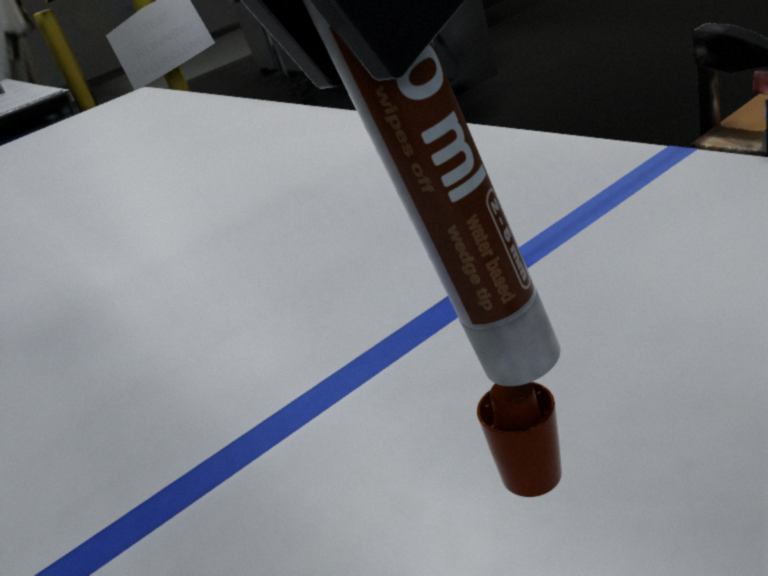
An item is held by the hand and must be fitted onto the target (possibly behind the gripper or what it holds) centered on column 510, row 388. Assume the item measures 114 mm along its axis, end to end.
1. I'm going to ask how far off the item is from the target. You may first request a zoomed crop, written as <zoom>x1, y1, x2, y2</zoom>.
<zoom>400, 220, 620, 440</zoom>
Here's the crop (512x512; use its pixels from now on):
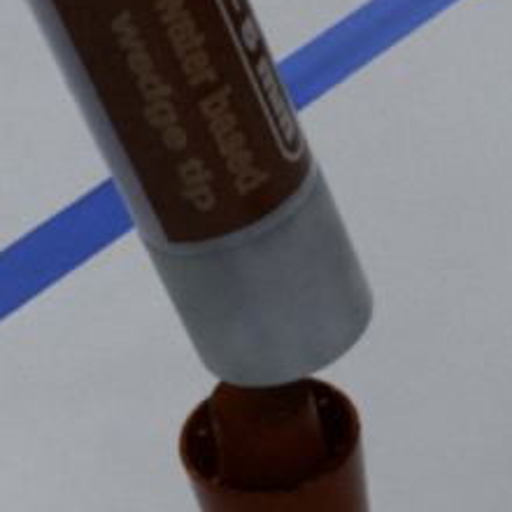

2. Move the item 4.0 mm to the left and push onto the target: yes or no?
No. Tilt the item's rear end 9.4 deg to the right, pivoting on its leading end. Then make that move, and slide it straight on.

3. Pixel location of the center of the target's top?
(258, 391)

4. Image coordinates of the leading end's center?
(285, 324)

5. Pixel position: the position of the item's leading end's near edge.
(299, 381)

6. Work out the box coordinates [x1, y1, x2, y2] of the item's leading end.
[198, 265, 375, 389]

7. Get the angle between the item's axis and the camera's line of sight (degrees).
53.6

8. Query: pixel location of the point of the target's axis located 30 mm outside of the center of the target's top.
(196, 137)

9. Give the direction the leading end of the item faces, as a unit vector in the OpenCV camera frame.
[0.43, 0.79, 0.44]

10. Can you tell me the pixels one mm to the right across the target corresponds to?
10.3

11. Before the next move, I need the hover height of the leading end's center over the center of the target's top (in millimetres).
7.7

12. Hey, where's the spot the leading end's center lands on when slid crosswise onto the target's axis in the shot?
(243, 330)

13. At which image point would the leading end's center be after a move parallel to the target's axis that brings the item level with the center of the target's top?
(299, 386)

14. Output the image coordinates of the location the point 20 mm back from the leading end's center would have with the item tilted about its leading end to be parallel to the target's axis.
(245, 150)
